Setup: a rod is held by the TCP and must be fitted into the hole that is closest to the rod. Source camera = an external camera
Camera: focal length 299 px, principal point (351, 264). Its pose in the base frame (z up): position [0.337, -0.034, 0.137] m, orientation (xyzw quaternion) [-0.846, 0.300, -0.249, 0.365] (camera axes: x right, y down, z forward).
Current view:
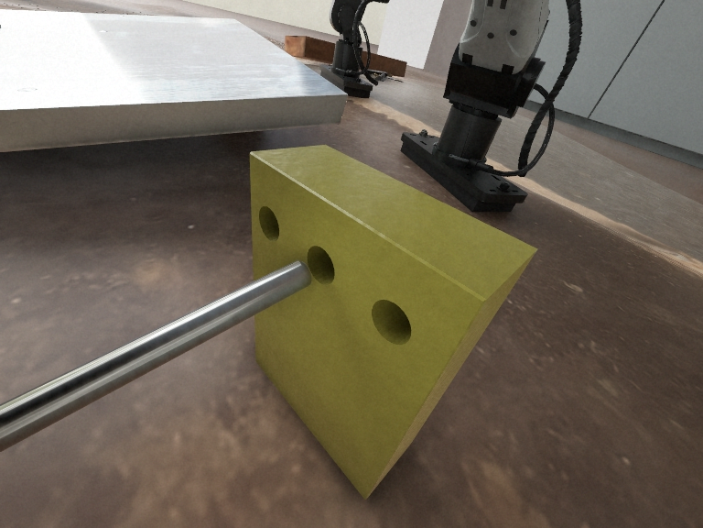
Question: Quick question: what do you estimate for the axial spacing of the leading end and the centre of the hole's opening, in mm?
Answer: 4.8 mm
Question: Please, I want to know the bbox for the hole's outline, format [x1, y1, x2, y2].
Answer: [307, 245, 334, 285]
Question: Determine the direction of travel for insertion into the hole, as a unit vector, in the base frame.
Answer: [1.00, 0.00, 0.00]
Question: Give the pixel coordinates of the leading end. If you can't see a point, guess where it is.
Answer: (306, 271)
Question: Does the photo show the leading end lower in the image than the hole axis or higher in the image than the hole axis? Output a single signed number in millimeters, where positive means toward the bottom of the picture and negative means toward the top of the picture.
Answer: -0.1
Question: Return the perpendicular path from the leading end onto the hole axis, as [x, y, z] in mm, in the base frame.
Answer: [0.0, 0.0, -0.2]
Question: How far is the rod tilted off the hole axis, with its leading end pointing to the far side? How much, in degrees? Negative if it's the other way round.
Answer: -13
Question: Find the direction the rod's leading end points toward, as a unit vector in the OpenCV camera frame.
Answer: [0.79, -0.43, 0.45]
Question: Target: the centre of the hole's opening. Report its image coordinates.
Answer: (320, 265)
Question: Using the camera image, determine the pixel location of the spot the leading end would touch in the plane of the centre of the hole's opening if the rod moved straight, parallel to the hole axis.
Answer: (320, 265)
